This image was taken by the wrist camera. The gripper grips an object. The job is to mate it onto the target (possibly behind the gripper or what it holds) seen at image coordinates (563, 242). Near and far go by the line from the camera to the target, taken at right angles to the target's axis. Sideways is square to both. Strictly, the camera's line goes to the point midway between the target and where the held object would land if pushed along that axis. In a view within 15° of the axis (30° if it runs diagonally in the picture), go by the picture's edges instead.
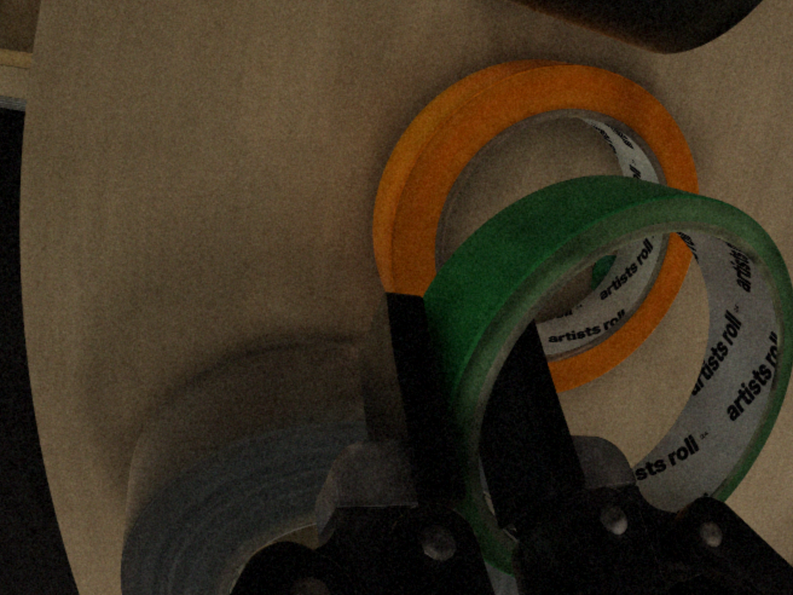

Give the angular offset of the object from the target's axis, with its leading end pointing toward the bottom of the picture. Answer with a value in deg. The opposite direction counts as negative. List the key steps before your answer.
Leading end at (585, 366)
20 mm back along its center line: (636, 403)
If it were straight, that would be at (633, 408)
The difference has a component of 5.5 px toward the top of the picture
At about 4.7 px/mm, that's 5.5 / 4.7 = 1.2 mm
Its rear end leans asin(1.2 / 20) = 3° that way, so its leading end points toward the bottom of the picture
Final answer: 3

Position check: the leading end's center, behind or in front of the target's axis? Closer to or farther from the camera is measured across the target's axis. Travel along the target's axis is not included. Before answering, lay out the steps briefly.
Leading end at (585, 366), target at (563, 242)
Gap along the axis ≈ 48.4 mm
Pushed straight on, it lands at (504, 292)
Its miss has a component of 17.2 px toward the viewer
Scale that way ≈ 2.8 px/mm
Offset = 17.2 / 2.8 = 6.1 mm
Final answer: in front

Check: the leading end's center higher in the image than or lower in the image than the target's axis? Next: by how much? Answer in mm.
lower, 23.1 mm
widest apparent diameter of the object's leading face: 380 px
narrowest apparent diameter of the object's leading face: 294 px
